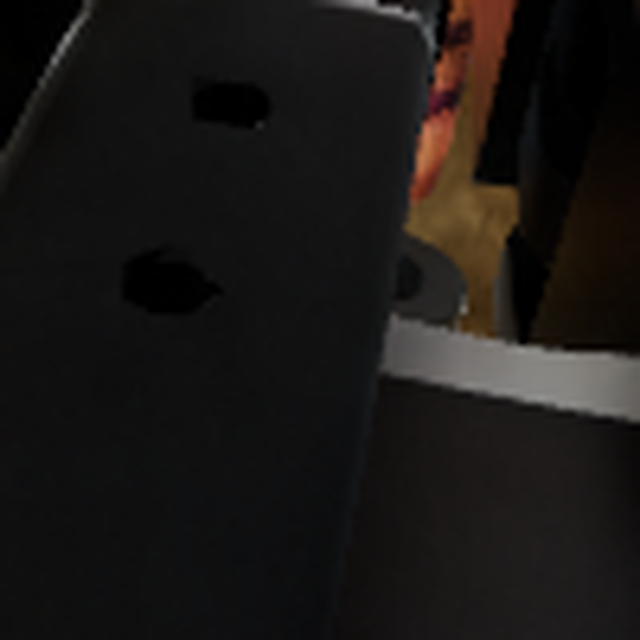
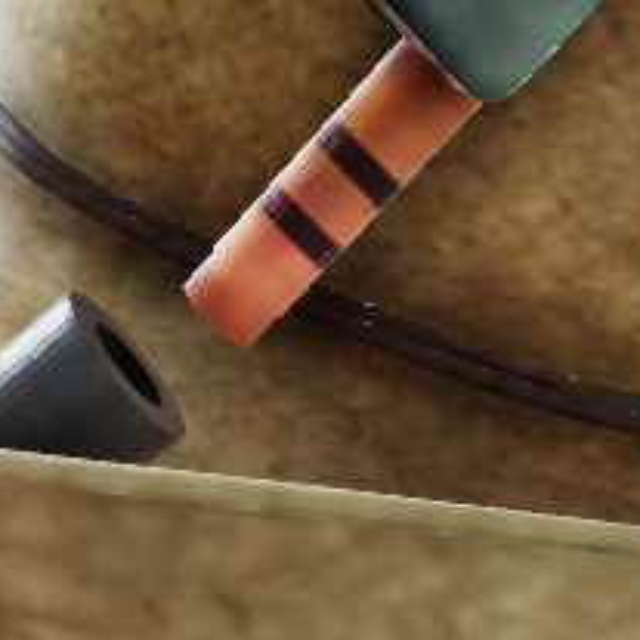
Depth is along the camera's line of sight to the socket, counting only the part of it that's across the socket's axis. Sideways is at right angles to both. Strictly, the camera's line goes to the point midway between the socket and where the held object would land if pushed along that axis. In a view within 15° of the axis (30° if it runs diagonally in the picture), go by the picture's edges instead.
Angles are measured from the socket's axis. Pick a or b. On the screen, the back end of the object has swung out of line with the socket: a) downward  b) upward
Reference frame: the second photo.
b

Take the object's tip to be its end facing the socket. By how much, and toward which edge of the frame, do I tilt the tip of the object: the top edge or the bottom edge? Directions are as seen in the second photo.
8° toward the top edge

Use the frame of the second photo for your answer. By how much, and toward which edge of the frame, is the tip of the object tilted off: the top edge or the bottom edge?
8° toward the bottom edge

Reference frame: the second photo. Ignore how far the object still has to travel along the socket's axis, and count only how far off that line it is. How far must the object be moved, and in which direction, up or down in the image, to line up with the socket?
1.6 mm up
